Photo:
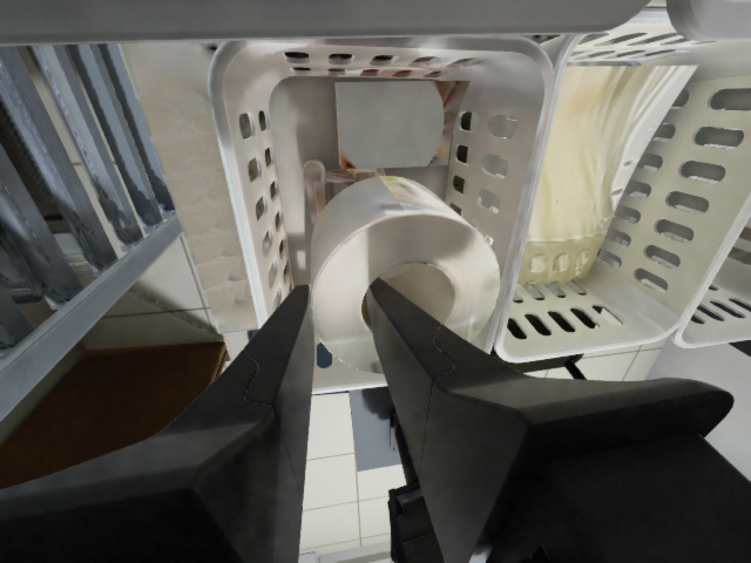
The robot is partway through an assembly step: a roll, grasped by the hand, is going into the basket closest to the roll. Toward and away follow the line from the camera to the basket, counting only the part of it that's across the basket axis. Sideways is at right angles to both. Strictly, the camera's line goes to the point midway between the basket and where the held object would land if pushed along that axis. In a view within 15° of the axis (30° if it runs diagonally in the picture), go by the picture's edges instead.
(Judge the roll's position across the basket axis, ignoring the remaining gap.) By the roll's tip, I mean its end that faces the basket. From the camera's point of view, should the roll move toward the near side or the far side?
Toward the far side.

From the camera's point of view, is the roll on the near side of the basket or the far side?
The near side.

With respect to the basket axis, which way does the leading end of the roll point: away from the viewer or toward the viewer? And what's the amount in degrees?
Toward, 1°
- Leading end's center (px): (383, 249)
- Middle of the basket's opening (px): (390, 259)
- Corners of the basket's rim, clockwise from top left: (209, 38), (559, 51), (481, 371), (279, 394)
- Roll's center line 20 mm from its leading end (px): (393, 272)
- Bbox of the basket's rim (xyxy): [209, 38, 559, 394]
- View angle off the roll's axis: 27°
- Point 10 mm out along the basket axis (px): (394, 269)
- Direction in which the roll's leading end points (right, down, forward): [-0.17, -0.51, 0.84]
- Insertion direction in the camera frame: [-0.16, -0.49, 0.85]
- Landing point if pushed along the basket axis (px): (382, 245)
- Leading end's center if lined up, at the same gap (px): (391, 263)
